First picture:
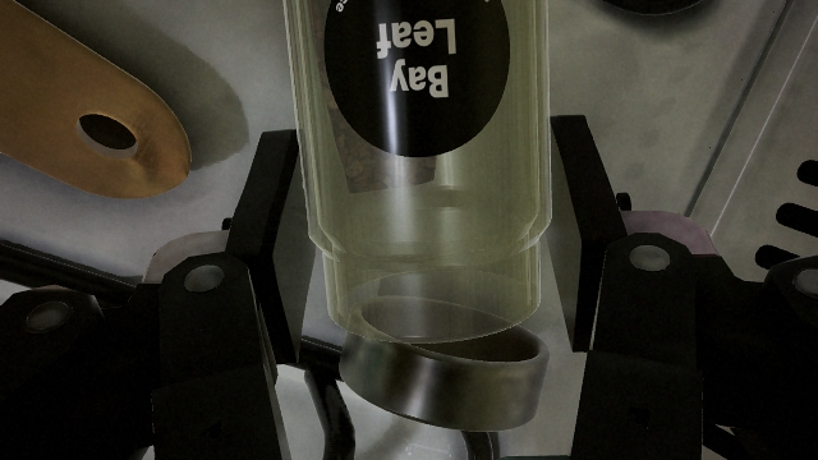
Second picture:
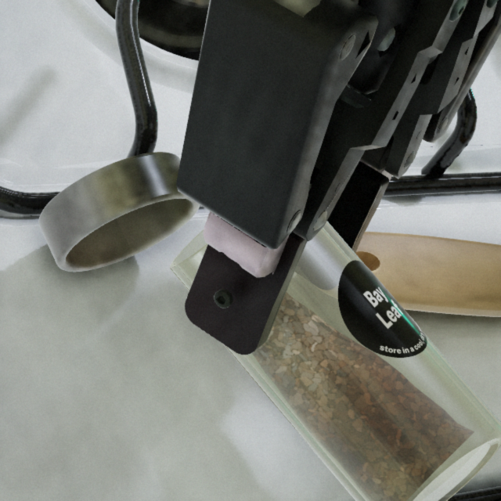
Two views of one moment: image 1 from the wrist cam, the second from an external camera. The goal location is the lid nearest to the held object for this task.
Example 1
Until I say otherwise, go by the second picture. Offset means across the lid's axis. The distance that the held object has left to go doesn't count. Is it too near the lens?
Yes
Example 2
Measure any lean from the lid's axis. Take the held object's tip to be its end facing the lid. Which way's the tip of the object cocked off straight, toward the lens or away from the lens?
Toward
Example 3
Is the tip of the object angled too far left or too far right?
Too far left
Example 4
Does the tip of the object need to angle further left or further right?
Further right
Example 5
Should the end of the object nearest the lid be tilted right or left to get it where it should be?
right
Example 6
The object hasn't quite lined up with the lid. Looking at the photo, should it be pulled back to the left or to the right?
It should be pulled back to the left.
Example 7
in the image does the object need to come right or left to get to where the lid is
left
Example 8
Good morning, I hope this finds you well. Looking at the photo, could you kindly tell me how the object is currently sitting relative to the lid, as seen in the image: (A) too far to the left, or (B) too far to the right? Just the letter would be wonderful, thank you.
B
